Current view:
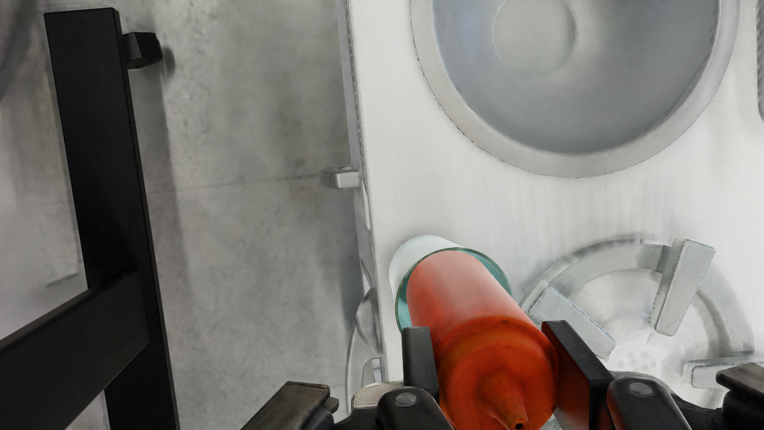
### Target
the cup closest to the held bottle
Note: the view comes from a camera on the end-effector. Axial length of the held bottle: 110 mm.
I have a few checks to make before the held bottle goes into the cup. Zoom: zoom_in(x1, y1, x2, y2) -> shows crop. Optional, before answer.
zoom_in(360, 150, 640, 430)
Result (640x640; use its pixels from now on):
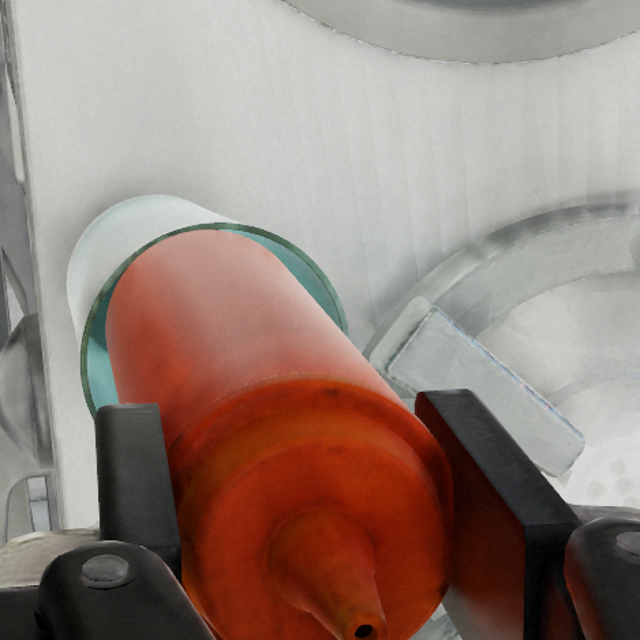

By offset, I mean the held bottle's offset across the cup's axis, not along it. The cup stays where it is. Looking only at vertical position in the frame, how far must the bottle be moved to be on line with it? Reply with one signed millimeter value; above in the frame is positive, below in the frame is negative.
-6.0 mm

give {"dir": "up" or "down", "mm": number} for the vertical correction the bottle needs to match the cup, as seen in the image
{"dir": "down", "mm": 6.0}

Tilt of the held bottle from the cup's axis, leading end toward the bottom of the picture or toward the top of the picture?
Up

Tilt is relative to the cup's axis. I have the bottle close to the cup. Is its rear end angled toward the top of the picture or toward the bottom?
Bottom

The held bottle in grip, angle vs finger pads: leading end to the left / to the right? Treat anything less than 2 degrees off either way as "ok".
ok

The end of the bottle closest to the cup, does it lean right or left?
It leans right.

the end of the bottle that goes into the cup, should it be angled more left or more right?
left
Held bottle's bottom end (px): x=204, y=326
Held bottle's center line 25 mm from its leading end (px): x=226, y=370
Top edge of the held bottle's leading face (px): x=206, y=228
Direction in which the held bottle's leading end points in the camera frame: [-0.03, -0.15, 0.99]
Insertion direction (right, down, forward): [-0.09, -0.11, 0.99]
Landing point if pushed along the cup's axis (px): x=203, y=324
